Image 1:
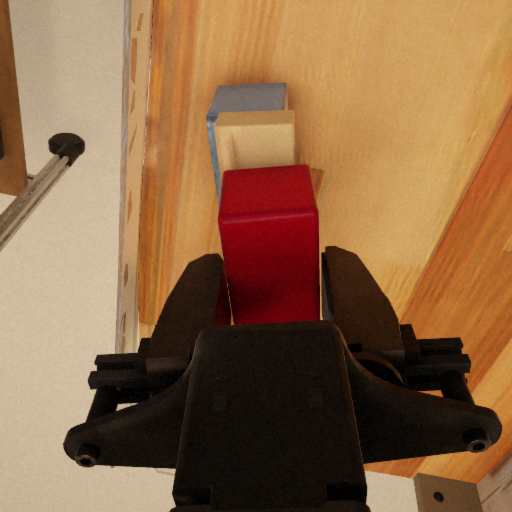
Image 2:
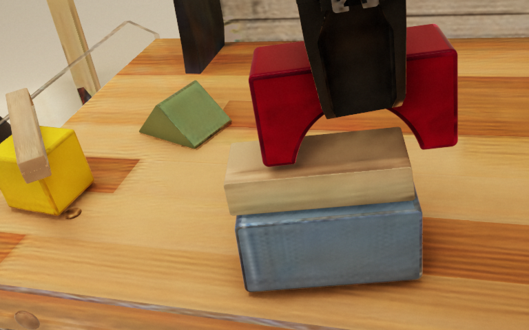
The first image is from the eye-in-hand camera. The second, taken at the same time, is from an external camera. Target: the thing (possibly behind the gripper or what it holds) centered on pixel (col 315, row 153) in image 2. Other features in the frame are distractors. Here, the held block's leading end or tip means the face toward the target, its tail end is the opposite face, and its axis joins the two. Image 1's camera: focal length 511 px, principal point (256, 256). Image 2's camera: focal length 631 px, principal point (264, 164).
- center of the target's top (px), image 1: (259, 205)
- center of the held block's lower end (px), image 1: (272, 239)
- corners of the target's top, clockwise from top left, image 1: (212, 126), (293, 123), (297, 271), (231, 270)
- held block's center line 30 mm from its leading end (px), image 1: (274, 293)
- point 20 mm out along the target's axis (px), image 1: (253, 238)
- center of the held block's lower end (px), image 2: (355, 138)
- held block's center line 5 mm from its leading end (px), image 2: (354, 124)
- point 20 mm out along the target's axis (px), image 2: (308, 99)
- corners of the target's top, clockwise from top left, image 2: (229, 141), (401, 124), (413, 167), (222, 184)
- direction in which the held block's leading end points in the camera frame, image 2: [0.15, 0.87, 0.46]
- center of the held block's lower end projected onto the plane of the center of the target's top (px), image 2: (355, 143)
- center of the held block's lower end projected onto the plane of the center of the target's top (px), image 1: (272, 237)
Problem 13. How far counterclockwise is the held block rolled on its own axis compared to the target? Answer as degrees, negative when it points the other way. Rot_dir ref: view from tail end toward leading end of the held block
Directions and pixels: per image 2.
1
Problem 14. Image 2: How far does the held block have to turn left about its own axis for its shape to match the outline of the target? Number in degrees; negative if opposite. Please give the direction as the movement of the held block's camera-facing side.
1
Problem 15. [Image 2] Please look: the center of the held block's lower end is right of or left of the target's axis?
right
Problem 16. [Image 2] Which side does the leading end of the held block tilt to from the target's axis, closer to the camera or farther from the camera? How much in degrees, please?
closer, 6 degrees
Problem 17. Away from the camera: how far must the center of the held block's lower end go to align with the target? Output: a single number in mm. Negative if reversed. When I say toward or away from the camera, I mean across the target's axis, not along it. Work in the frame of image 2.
-4
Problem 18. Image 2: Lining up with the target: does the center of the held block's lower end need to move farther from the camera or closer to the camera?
closer
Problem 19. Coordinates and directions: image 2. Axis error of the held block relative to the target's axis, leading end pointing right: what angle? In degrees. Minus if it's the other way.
1
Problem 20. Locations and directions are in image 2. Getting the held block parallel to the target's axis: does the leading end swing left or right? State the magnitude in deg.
left, 1 degree
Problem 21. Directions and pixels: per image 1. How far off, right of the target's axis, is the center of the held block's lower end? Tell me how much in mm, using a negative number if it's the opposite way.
6
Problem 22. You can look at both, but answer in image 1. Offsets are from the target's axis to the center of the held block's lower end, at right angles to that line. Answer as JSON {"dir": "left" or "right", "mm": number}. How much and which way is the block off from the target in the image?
{"dir": "right", "mm": 6}
